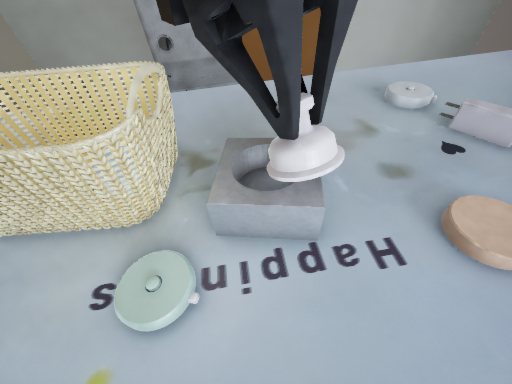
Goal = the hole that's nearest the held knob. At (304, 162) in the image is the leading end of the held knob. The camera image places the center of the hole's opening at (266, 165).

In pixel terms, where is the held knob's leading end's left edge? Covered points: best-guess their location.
(268, 170)

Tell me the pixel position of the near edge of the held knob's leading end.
(303, 181)

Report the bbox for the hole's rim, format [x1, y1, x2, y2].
[231, 144, 303, 190]

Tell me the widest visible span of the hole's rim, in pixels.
72 px

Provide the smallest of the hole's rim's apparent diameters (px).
47 px

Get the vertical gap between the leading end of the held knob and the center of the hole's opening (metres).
0.0150 m

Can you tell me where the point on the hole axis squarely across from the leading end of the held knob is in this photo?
(266, 149)

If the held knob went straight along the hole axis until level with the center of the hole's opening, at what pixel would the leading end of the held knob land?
(302, 178)

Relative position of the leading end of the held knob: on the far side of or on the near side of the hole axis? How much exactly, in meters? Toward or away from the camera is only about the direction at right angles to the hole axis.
Near side, 0.0143 m

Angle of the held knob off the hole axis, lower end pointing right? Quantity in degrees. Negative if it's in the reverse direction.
15

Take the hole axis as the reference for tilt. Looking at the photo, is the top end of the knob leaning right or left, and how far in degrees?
Left, 15°

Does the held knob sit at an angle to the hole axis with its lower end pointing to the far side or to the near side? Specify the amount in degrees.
Near side, 15°

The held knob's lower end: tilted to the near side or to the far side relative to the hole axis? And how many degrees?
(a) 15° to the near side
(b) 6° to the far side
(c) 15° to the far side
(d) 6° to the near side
a
